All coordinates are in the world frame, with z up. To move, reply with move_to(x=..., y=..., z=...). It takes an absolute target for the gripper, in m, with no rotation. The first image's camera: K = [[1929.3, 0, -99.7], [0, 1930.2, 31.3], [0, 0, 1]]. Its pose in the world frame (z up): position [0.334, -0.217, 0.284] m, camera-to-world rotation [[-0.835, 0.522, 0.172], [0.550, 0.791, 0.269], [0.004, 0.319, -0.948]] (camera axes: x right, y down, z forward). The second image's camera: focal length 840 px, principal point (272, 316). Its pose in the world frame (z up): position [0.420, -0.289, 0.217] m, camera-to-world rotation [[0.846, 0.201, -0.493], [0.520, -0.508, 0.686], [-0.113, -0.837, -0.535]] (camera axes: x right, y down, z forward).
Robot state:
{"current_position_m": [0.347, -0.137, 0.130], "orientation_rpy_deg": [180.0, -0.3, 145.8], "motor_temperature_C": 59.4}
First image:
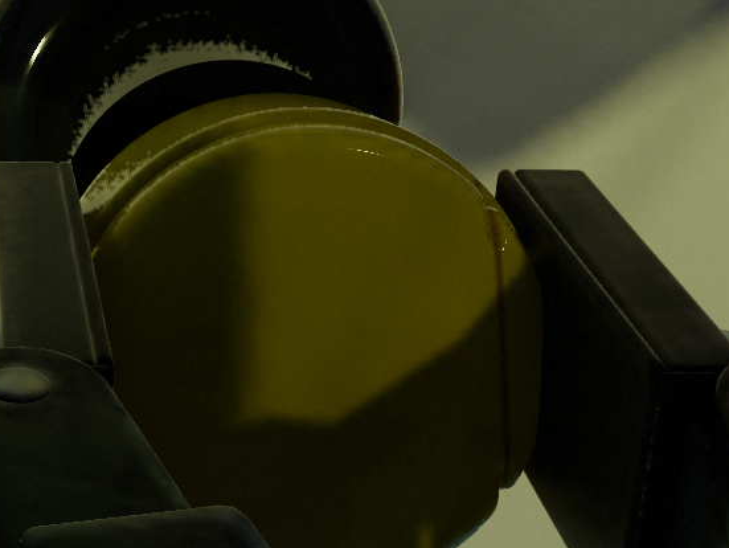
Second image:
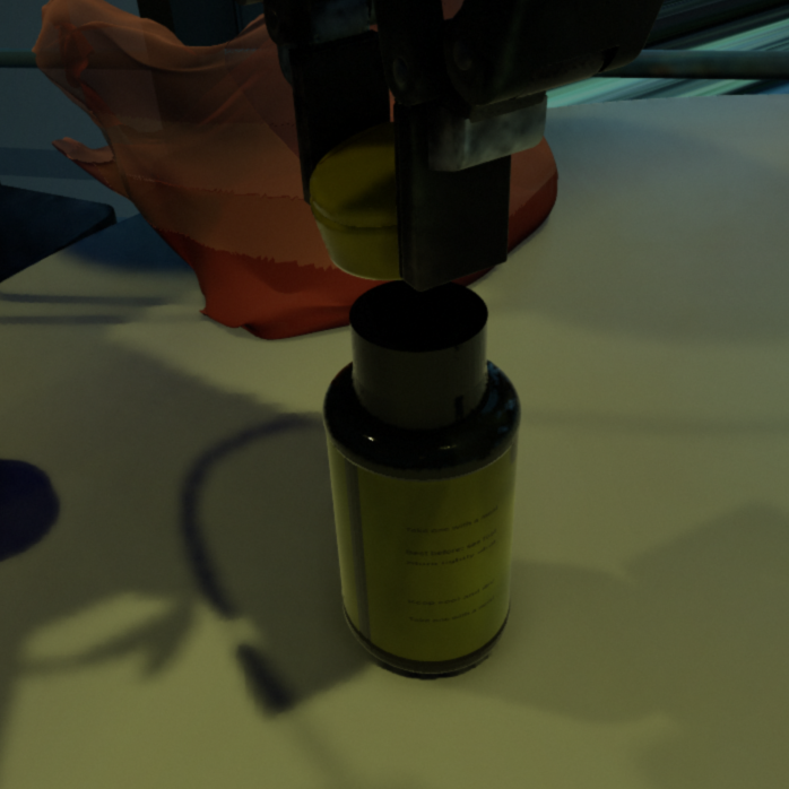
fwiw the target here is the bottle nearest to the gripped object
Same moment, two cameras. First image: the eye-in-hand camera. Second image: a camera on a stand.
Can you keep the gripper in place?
move_to(x=0.347, y=-0.137, z=0.130)
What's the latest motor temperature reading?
59.4 C
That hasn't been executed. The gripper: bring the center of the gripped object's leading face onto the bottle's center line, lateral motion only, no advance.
move_to(x=0.348, y=-0.137, z=0.130)
